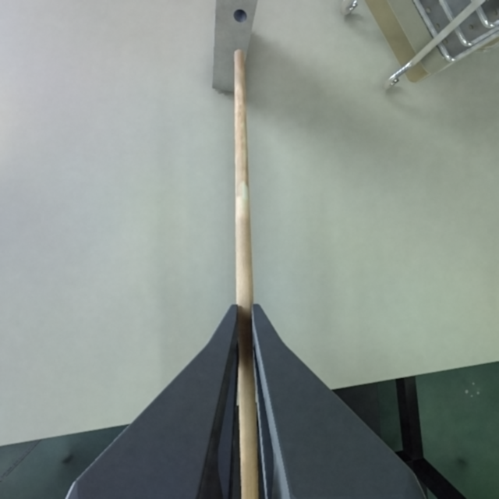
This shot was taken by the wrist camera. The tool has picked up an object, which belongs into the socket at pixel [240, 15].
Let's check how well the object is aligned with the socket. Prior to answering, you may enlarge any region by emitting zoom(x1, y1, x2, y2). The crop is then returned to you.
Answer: zoom(160, 0, 290, 130)
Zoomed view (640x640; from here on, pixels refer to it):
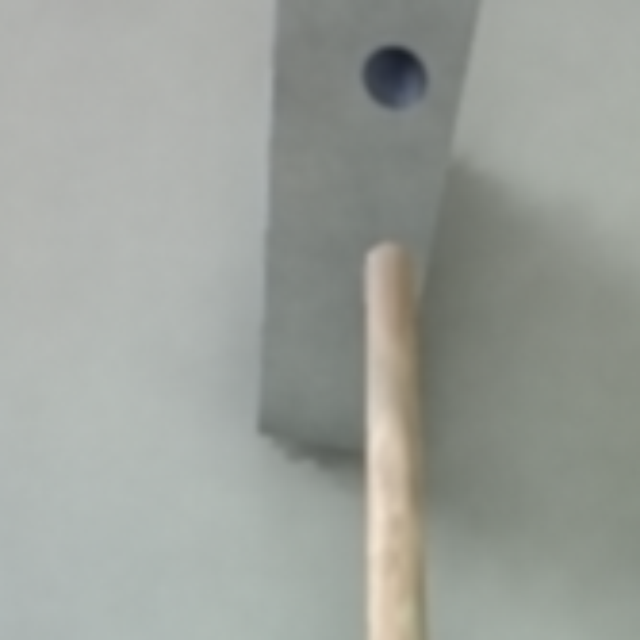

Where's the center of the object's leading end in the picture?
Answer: x=389, y=260

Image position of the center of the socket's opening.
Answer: x=394, y=78

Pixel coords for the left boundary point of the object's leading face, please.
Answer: x=366, y=259

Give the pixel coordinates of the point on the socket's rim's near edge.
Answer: x=396, y=44

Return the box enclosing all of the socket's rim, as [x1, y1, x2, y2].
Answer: [361, 44, 427, 110]

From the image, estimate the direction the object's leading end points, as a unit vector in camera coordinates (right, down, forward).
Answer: [-0.03, -1.00, 0.00]

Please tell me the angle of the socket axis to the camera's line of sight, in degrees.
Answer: 45

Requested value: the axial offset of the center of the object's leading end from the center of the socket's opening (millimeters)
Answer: 8.2

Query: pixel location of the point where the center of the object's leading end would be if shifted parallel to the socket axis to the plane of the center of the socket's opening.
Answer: x=393, y=172

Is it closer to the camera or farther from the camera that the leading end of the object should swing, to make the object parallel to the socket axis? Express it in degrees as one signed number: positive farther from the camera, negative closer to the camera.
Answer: 1

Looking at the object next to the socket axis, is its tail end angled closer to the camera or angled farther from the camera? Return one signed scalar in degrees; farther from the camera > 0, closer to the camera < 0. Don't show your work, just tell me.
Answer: 1

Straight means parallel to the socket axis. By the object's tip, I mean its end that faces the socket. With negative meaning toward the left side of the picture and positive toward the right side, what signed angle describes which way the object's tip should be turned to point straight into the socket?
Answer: +4°

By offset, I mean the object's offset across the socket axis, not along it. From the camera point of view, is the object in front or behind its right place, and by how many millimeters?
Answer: Behind, 8.9 mm

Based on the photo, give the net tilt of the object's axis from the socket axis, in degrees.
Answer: 4
